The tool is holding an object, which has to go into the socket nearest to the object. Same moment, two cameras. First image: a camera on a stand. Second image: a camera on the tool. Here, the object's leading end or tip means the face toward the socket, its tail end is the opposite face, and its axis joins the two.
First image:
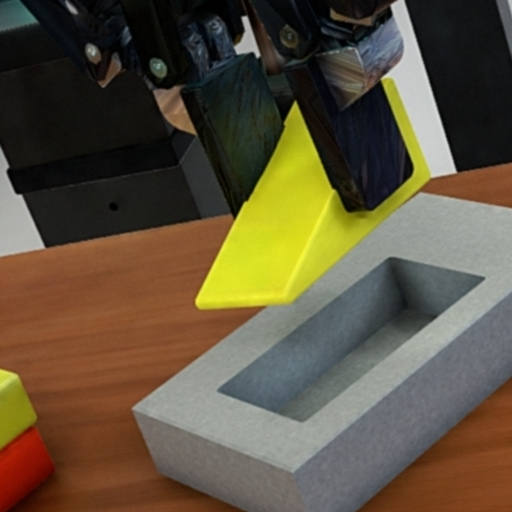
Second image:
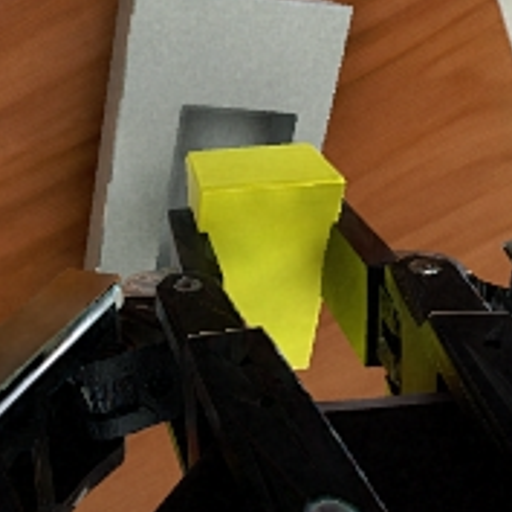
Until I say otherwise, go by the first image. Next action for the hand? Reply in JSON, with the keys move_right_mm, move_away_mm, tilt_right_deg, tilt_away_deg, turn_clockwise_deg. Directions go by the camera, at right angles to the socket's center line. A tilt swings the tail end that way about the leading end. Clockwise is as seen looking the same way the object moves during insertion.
{"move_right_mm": 0.6, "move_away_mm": -0.1, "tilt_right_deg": 4, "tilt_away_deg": -7, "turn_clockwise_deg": 11}
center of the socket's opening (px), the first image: (351, 334)
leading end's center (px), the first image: (318, 243)
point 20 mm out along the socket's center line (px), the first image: (327, 263)
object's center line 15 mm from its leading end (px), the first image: (293, 186)
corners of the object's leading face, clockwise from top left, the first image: (197, 312), (340, 189), (434, 177), (292, 306)
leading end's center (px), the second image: (250, 261)
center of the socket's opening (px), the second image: (221, 216)
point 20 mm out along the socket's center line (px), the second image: (244, 249)
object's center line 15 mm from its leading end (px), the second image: (263, 290)
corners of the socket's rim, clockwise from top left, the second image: (181, 103), (298, 113), (255, 317), (147, 314)
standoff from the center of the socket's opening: 25.6 mm
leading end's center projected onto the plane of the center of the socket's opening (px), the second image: (219, 218)
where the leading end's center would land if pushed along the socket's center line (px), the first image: (349, 334)
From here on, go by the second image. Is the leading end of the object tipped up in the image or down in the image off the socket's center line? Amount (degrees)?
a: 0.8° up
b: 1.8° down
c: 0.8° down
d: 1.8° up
b
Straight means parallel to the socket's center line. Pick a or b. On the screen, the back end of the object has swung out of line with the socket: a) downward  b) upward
b
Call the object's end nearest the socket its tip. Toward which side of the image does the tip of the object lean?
Right
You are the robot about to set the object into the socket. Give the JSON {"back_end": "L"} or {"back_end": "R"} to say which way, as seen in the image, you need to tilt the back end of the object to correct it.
{"back_end": "R"}
